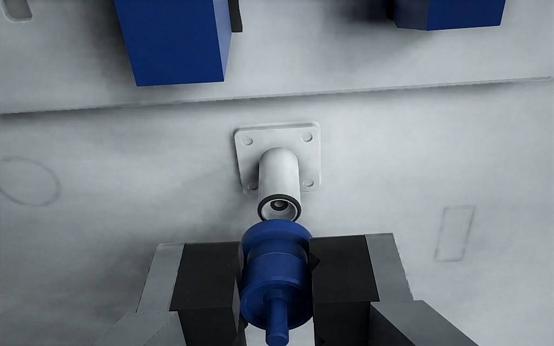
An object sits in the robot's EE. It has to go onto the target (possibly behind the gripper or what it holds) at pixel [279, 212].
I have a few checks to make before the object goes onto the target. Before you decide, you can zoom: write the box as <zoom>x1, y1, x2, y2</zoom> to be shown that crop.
<zoom>160, 126, 380, 346</zoom>
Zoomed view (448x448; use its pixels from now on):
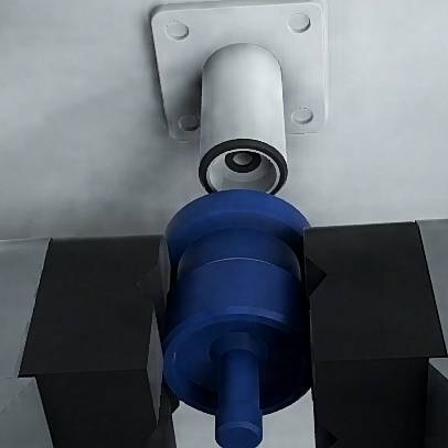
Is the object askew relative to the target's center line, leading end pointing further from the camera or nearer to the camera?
further
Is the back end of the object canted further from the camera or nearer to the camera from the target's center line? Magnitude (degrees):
nearer, 6°
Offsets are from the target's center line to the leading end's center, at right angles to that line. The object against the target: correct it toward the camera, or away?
toward the camera
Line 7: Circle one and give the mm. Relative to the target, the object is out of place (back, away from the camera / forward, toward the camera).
Back, away from the camera, 6.1 mm
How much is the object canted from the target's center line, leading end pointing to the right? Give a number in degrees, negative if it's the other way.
0
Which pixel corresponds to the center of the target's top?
(243, 175)
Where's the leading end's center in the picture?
(238, 246)
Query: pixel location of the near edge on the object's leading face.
(238, 185)
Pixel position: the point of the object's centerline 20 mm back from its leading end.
(238, 417)
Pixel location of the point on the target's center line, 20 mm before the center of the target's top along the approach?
(245, 352)
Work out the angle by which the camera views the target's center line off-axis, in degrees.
44°
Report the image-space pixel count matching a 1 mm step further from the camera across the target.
7.7
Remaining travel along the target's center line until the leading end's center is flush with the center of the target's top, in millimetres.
3.2 mm
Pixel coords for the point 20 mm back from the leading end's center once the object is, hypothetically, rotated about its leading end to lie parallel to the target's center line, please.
(240, 432)
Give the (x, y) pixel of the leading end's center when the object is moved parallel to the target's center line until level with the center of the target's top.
(238, 221)
